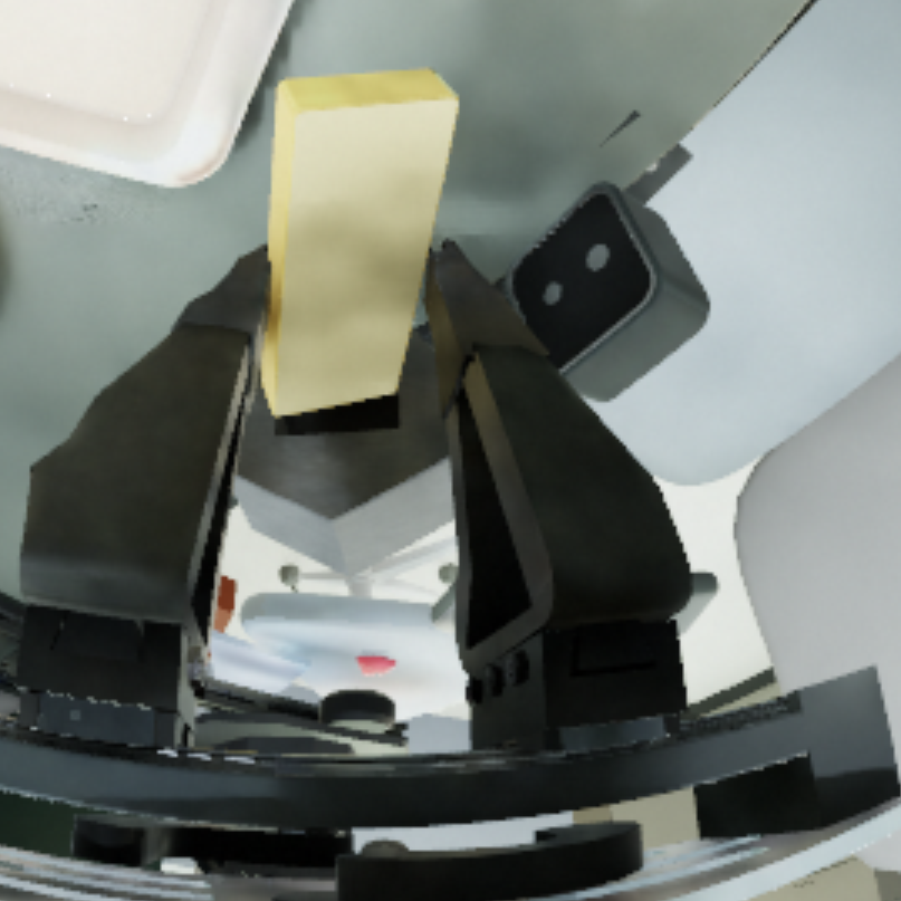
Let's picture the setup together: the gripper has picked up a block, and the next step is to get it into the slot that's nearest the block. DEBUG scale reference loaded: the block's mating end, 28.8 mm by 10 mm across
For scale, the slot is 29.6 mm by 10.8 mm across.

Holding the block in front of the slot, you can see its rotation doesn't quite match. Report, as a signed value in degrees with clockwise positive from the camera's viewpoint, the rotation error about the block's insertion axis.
-20 degrees

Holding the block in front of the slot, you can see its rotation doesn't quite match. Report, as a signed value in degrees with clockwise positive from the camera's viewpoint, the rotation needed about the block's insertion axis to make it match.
+20 degrees

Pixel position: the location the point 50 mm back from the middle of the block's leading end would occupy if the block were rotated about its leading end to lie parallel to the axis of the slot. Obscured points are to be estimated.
(284, 214)

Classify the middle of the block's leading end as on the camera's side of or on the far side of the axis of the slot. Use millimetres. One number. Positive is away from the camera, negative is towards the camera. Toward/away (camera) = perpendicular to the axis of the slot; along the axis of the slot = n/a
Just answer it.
-3

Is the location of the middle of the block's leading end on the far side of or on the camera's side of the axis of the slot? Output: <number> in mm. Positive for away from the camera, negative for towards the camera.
-3

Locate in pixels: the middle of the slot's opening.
(337, 415)

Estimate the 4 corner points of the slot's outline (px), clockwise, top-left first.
(278, 401), (399, 393), (400, 428), (274, 436)

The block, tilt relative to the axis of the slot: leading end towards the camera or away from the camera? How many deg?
away, 5°

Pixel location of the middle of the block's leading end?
(329, 389)

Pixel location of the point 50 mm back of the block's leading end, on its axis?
(352, 218)

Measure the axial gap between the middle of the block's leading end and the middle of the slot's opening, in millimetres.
13 mm

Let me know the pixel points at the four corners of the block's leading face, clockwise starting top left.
(261, 383), (381, 361), (396, 393), (272, 418)

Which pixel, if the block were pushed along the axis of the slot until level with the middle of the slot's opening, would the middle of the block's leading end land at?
(338, 423)

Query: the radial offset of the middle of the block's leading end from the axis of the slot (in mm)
3 mm
